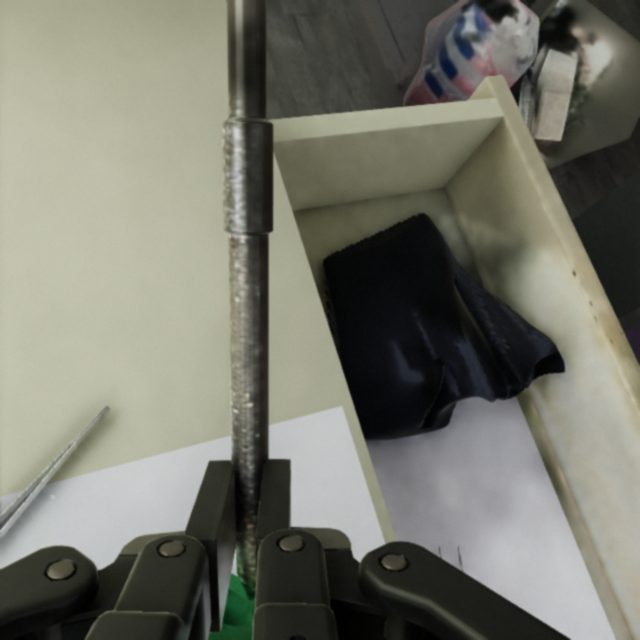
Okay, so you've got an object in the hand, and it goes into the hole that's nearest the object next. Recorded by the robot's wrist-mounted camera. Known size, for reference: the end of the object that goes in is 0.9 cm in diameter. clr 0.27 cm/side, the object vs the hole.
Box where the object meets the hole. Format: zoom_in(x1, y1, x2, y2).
zoom_in(160, 410, 390, 640)
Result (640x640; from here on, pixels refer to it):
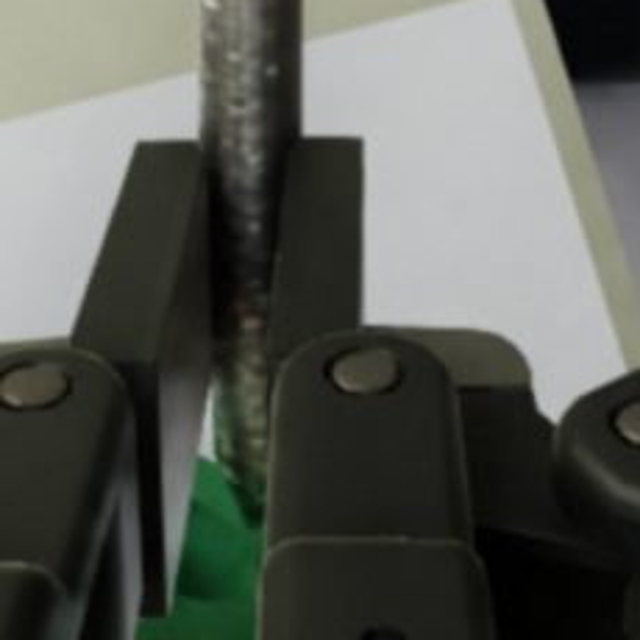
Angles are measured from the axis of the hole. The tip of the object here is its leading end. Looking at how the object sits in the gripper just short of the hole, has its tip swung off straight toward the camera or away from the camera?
Its tip has swung 10° away from the camera.
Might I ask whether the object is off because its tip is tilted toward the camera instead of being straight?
No
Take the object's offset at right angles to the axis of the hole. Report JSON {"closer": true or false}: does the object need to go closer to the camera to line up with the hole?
{"closer": true}
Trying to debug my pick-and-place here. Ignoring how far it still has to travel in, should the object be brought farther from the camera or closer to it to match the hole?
Closer
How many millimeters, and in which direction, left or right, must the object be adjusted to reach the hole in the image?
5.0 mm, left
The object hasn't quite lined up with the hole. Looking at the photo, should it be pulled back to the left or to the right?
It should be pulled back to the left.
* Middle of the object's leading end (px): [253, 526]
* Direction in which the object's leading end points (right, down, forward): [-0.02, 0.97, 0.22]
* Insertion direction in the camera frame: [-0.45, 0.88, 0.12]
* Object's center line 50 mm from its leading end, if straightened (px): [493, 71]
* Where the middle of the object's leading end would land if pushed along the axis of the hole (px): [248, 536]
